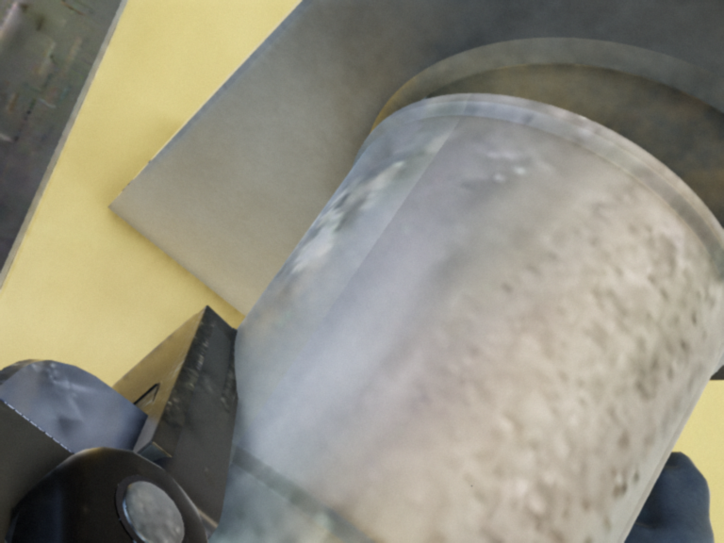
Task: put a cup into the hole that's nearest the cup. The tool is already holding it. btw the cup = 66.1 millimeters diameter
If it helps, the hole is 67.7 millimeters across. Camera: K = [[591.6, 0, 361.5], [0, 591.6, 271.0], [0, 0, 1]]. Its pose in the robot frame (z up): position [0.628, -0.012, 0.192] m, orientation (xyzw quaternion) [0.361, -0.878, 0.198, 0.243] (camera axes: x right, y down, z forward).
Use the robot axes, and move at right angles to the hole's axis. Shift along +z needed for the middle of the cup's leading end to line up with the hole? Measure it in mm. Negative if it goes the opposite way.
+3.0
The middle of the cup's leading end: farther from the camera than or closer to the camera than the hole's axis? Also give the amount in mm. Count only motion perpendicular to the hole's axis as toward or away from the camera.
0.2 mm farther
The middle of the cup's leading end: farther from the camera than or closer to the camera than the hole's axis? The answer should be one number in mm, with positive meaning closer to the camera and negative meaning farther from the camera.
-0.2
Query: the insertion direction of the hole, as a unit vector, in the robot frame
[0.15, -0.99, 0.00]
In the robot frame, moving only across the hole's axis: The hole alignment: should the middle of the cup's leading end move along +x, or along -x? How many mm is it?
3.2 mm -x
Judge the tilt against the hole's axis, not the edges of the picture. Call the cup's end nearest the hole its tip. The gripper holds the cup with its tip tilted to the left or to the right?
The tip is tilted to the right.
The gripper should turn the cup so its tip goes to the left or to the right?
So the tip goes to the left.
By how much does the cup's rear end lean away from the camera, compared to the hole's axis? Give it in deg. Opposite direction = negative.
-1
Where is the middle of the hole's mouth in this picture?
(559, 234)
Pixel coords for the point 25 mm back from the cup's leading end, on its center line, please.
(443, 380)
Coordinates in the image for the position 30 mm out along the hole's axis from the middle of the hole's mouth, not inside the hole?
(501, 383)
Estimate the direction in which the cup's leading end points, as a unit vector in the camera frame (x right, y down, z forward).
[0.56, -0.69, 0.46]
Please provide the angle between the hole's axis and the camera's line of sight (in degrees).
51
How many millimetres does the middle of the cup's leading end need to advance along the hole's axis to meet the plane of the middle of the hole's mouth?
8.6 mm
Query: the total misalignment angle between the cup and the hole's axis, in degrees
8
